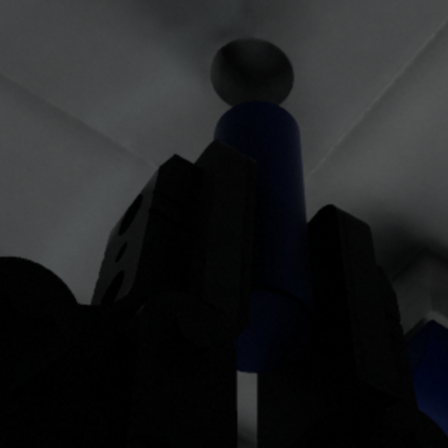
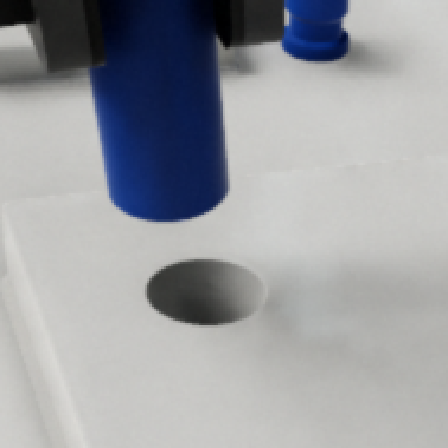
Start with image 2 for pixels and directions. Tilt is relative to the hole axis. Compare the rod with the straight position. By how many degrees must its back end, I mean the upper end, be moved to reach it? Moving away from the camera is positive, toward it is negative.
+5°
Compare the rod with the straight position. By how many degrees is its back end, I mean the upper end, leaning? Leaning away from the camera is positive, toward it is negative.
-5°
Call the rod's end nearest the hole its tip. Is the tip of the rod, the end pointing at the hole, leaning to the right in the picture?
Yes
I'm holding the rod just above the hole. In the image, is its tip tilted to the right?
Yes
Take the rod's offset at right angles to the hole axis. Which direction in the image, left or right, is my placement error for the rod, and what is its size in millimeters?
Left, 4.8 mm
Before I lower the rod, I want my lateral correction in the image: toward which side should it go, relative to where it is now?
The right.
